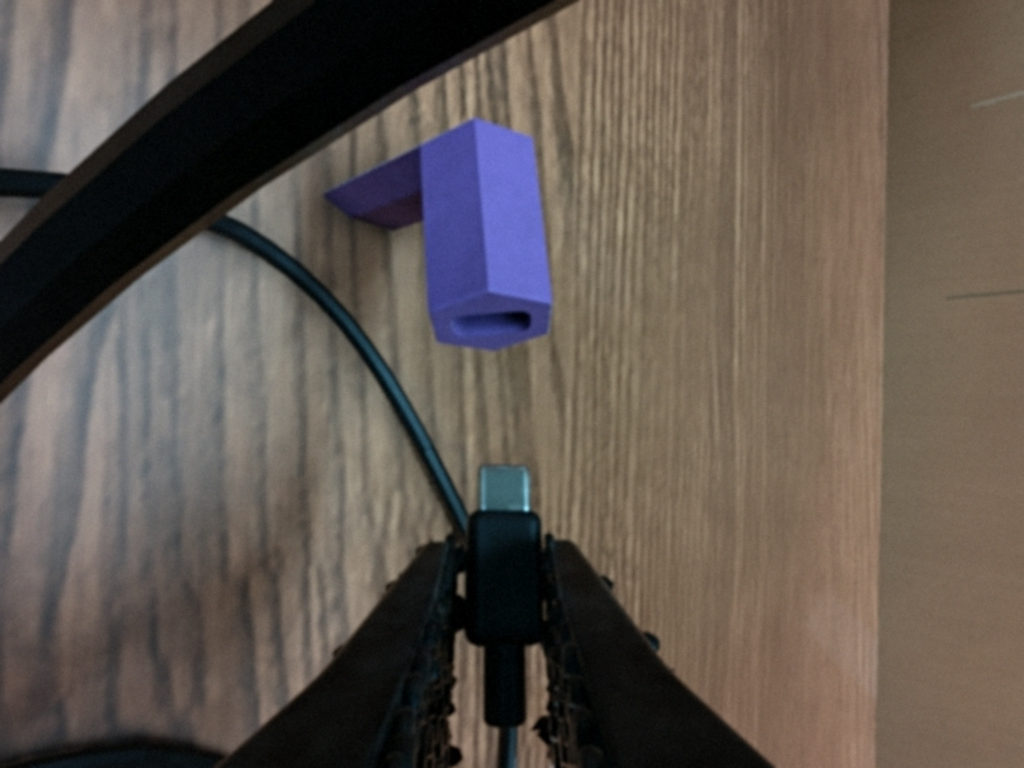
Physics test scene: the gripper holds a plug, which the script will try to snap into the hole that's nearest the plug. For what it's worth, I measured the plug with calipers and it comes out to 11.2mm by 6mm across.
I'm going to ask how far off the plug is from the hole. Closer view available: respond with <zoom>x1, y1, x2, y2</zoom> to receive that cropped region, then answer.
<zoom>210, 150, 820, 760</zoom>
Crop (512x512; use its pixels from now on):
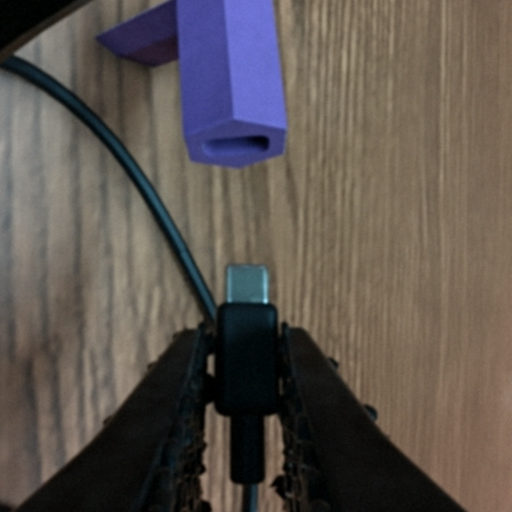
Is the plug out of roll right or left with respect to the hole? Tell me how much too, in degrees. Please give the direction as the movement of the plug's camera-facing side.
right, 11 degrees
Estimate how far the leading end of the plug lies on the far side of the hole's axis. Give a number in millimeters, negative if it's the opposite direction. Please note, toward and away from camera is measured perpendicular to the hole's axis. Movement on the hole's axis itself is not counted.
1
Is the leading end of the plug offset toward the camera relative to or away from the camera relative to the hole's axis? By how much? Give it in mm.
away, 1 mm
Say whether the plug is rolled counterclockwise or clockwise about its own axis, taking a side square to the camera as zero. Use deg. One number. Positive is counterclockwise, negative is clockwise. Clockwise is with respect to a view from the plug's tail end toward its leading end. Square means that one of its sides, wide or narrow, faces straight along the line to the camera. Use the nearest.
-10
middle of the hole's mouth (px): (236, 146)
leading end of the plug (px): (246, 264)
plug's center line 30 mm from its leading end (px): (247, 442)
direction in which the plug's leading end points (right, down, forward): [-0.01, -0.94, 0.33]
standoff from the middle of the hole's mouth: 24 mm
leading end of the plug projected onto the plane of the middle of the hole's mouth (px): (236, 147)
